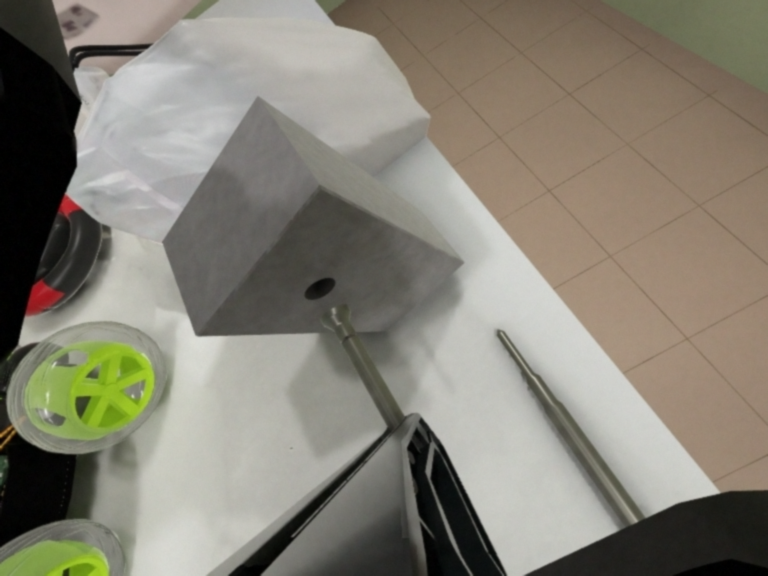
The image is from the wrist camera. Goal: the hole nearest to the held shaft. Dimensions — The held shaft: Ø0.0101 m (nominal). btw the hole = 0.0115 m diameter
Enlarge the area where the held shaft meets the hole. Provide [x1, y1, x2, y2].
[240, 280, 410, 450]
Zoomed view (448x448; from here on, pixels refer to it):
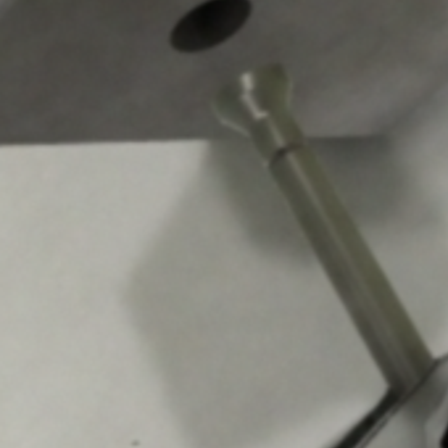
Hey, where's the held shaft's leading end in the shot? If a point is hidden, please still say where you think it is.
x=246, y=83
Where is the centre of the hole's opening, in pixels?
x=211, y=24
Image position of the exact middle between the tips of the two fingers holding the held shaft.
x=442, y=426
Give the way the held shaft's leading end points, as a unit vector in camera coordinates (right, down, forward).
[-0.52, -0.81, 0.28]
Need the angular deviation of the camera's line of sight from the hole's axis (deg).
61 degrees
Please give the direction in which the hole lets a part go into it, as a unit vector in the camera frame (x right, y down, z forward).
[-0.52, -0.76, 0.40]
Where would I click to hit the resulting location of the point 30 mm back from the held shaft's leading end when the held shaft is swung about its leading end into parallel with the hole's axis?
x=369, y=295
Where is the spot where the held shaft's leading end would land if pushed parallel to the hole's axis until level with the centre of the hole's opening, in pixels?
x=212, y=24
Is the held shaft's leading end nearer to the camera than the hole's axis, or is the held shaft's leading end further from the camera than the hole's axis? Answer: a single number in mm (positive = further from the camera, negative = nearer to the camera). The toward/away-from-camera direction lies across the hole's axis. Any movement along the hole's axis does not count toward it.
0.1
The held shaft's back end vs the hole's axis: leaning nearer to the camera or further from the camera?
further
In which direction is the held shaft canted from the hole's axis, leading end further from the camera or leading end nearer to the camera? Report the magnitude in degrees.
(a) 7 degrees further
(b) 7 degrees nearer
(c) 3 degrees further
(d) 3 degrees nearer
b
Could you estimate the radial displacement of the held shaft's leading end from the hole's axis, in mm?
0.1 mm
